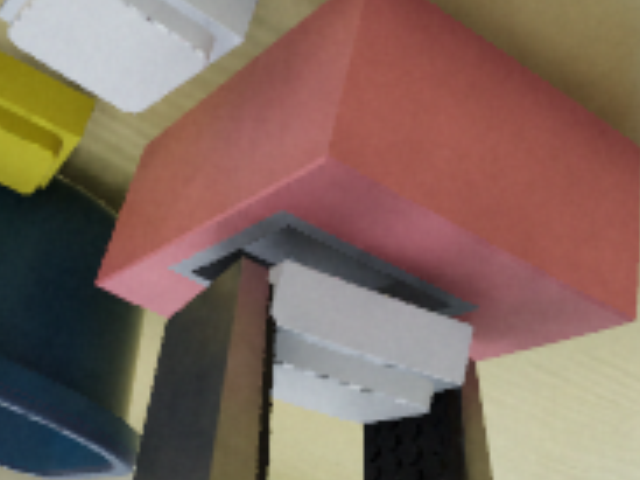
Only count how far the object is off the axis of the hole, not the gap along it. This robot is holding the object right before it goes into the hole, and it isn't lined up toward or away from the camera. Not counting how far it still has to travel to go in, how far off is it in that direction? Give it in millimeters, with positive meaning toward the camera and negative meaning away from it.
+4.0 mm

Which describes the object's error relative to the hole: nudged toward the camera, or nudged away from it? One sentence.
It's nudged toward the camera.

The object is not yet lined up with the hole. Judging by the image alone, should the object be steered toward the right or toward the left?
Toward the left

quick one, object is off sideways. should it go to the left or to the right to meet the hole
to the left

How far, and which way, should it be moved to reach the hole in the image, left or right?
4.5 mm left

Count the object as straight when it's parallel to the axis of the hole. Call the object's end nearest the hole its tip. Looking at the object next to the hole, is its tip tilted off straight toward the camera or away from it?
Its tip is tilted off toward the camera.

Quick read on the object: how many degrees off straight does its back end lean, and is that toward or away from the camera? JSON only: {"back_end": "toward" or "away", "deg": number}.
{"back_end": "away", "deg": 4}
